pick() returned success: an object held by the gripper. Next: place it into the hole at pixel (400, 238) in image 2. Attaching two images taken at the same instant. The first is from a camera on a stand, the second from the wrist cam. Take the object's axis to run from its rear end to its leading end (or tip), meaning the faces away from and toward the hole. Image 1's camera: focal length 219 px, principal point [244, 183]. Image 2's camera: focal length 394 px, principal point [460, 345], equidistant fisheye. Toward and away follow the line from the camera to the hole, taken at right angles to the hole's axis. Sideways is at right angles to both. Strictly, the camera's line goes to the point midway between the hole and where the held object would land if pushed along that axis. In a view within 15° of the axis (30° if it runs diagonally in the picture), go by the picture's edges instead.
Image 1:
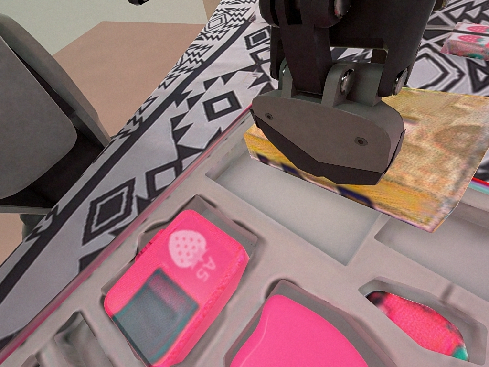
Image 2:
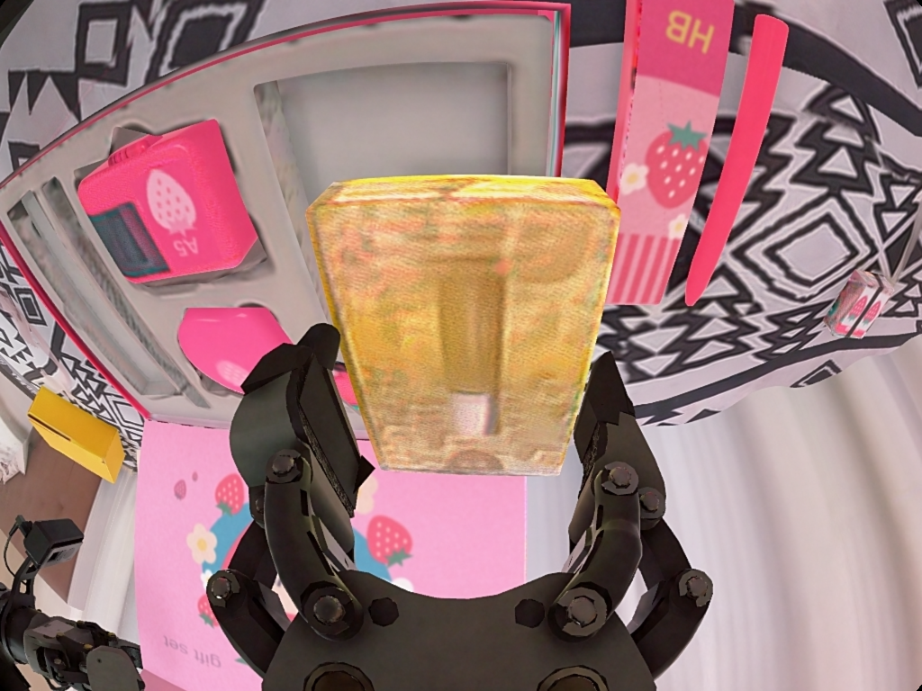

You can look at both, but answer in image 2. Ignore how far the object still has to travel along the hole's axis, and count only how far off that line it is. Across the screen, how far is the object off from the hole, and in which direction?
29.4 mm to the right
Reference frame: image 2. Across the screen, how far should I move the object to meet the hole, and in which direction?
29.4 mm to the left
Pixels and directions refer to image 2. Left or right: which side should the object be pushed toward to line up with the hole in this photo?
left
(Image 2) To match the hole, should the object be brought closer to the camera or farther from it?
Closer
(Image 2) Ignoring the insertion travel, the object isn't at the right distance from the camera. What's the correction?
Bring it closer to the camera.
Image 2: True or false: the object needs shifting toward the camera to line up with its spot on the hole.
True
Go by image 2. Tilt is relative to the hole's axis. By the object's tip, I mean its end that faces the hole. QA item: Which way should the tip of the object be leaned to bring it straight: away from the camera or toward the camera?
The tip should be leaned 9° toward the camera.
